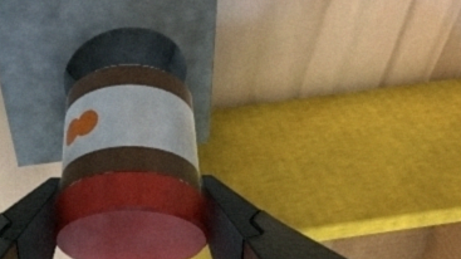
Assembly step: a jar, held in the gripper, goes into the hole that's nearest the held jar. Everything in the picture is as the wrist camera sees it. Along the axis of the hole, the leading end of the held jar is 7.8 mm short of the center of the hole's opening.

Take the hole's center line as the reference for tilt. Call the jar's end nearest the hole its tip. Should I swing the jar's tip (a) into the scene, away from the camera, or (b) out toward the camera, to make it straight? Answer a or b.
a
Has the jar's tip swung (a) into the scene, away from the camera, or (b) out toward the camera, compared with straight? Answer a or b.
b
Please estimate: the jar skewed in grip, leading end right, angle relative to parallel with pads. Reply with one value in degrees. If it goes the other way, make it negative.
0
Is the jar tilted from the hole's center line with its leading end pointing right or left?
Right
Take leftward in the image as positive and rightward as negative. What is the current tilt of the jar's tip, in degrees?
-10°
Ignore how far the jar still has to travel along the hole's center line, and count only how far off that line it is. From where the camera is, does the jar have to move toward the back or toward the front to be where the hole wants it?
front
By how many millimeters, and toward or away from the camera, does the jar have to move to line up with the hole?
3.3 mm toward the camera.
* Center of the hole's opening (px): (125, 78)
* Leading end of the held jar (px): (128, 99)
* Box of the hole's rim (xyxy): [63, 27, 186, 123]
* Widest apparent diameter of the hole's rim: 124 px
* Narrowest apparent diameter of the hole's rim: 95 px
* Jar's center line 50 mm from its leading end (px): (130, 236)
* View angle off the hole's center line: 40°
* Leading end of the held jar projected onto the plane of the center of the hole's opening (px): (125, 85)
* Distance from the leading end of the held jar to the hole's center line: 0.34 cm
